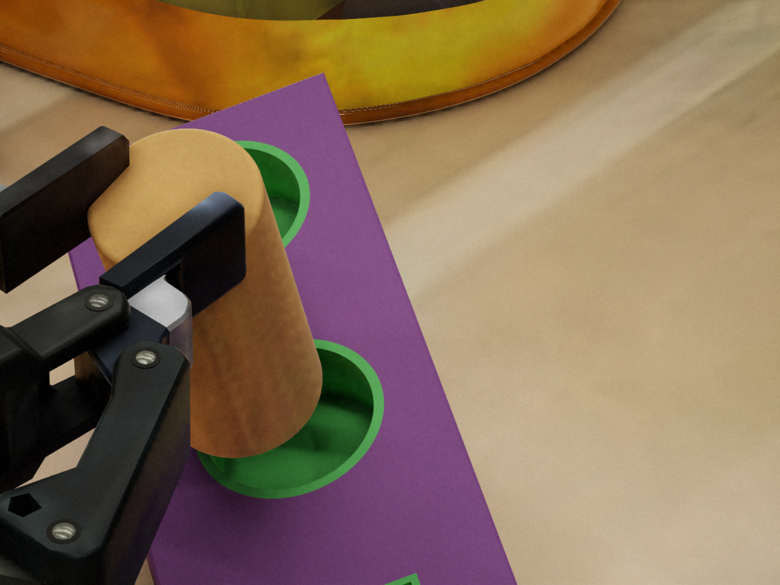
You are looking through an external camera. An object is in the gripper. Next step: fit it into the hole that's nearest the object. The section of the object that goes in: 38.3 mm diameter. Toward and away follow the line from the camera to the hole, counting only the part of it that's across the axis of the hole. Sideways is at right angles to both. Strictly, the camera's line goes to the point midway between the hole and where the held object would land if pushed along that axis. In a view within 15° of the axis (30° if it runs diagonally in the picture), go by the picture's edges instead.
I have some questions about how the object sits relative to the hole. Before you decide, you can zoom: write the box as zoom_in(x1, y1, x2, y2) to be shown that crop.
zoom_in(30, 115, 500, 585)
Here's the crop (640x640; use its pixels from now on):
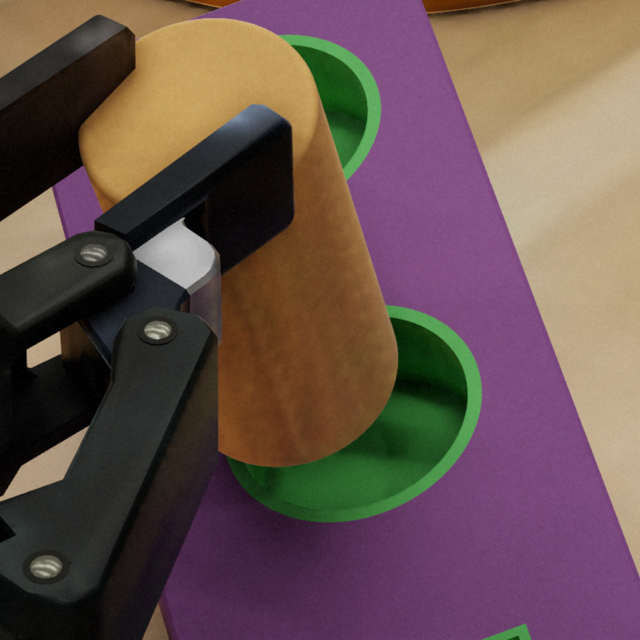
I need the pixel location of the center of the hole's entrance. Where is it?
[351, 411]
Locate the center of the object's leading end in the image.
[289, 371]
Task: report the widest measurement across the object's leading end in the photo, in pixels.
223
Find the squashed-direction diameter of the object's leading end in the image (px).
186
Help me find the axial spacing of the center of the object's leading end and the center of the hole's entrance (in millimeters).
9.8
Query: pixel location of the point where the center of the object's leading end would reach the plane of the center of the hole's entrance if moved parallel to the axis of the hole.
[304, 406]
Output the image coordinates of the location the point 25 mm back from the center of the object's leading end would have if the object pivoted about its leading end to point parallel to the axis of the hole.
[248, 280]
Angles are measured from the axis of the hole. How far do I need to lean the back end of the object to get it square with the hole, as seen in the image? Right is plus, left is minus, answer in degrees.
-2°
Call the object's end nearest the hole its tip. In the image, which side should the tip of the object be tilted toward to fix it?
Right
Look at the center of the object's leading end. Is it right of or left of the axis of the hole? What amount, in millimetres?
7.0 mm left
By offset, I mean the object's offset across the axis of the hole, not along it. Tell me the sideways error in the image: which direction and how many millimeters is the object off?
Left, 7.0 mm
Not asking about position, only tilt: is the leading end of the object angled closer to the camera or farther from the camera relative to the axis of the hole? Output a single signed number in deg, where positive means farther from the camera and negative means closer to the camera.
+7
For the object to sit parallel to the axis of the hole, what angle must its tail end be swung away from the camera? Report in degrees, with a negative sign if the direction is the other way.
+7
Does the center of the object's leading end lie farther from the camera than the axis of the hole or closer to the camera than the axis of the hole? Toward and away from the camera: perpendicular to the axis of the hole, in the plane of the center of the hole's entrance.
farther
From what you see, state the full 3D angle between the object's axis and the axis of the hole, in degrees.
8
